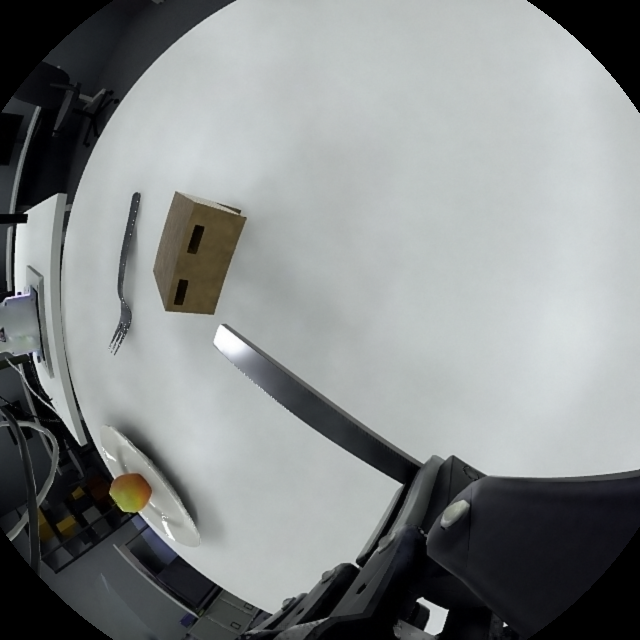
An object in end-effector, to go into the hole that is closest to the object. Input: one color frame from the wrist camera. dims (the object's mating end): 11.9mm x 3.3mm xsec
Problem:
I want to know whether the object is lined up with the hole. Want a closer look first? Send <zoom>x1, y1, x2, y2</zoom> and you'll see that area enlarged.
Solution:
<zoom>150, 270, 330, 450</zoom>
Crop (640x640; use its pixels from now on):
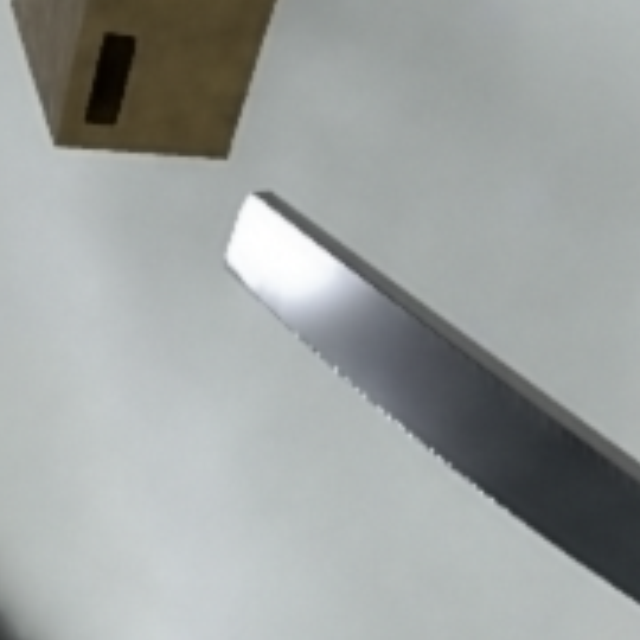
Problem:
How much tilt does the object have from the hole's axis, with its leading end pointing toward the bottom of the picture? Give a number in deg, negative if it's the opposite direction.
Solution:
-11
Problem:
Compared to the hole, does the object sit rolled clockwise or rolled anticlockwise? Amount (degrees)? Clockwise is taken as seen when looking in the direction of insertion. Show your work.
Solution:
Across its leading end, its midline runs from (231, 264) to (258, 188)
Matched to the hole, that would run from (233, 263) to (256, 188)
So it's rolled about 4° clockwise
So: 4° clockwise
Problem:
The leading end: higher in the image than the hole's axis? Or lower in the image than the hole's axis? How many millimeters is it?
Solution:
4.9 mm lower
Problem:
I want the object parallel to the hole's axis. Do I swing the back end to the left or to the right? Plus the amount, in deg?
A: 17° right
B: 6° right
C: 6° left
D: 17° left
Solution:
D
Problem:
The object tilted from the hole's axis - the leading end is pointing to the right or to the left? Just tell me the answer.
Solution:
left
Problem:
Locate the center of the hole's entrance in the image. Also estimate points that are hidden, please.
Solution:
(110, 80)
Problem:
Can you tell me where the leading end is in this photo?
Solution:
(244, 226)
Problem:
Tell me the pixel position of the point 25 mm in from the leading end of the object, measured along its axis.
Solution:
(404, 358)
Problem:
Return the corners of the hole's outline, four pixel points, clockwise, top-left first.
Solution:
(104, 32), (138, 36), (116, 126), (83, 123)
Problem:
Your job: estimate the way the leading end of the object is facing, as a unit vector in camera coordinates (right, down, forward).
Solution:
[-0.81, -0.51, 0.31]
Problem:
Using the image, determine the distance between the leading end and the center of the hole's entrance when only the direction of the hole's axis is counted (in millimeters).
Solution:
34.8
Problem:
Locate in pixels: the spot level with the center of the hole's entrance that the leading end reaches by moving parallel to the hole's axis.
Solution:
(162, 91)
